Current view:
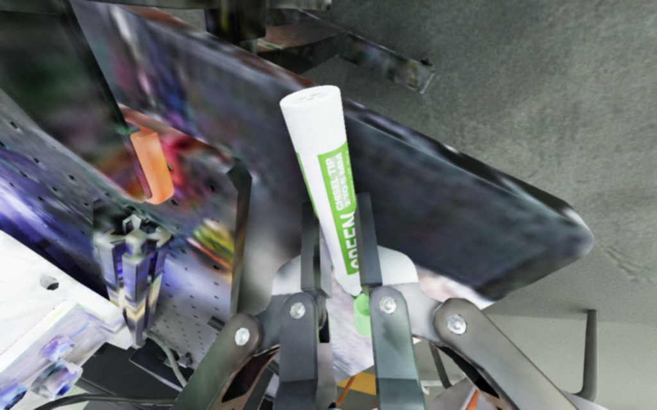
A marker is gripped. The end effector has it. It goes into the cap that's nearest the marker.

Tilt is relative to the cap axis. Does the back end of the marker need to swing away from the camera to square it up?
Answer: Yes
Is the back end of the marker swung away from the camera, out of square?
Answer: No
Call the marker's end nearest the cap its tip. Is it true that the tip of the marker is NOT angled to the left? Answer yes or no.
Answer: yes
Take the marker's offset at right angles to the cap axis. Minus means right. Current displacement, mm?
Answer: 6.7 mm
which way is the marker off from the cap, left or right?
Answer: left
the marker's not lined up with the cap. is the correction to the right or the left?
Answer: to the right
